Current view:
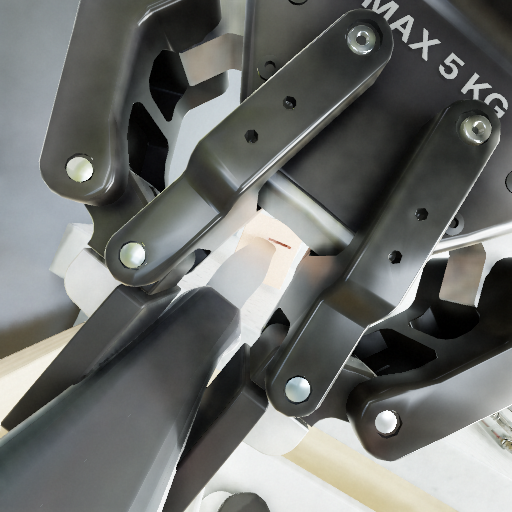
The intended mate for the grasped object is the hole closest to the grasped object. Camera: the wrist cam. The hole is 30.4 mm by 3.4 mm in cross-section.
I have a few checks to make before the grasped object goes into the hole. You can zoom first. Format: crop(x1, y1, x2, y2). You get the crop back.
crop(230, 190, 330, 290)
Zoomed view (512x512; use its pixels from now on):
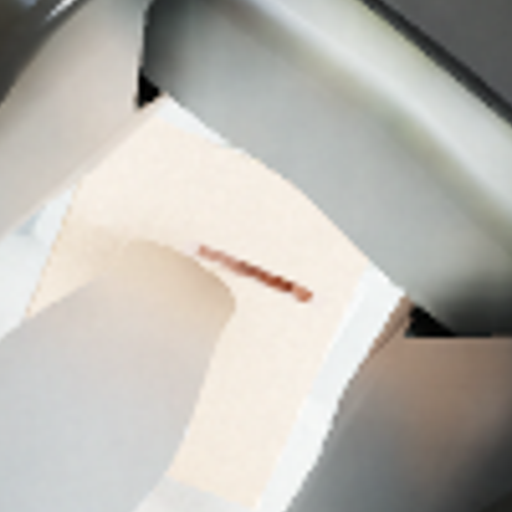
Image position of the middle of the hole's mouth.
[255, 274]
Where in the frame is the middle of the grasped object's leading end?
[193, 261]
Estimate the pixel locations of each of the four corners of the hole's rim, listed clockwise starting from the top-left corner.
[200, 243], [315, 291], [309, 304], [195, 256]
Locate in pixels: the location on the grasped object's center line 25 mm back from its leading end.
[178, 283]
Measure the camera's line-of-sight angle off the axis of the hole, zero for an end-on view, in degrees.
11
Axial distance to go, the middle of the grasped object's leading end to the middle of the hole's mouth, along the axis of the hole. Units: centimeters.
Can't tell exactly when looking along the axis: about 0.00 to 0.90 cm. A look from the side would help.
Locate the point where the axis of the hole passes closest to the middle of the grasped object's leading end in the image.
[256, 274]
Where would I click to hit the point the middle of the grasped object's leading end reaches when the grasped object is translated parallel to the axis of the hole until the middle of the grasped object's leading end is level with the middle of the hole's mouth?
[192, 261]
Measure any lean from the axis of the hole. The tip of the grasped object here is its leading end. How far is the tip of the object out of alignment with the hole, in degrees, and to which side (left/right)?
14 degrees, right
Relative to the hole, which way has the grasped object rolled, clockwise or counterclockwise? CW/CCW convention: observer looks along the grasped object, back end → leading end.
clockwise
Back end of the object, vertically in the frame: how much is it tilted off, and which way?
6°, down
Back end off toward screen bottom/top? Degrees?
Toward screen bottom, 6°
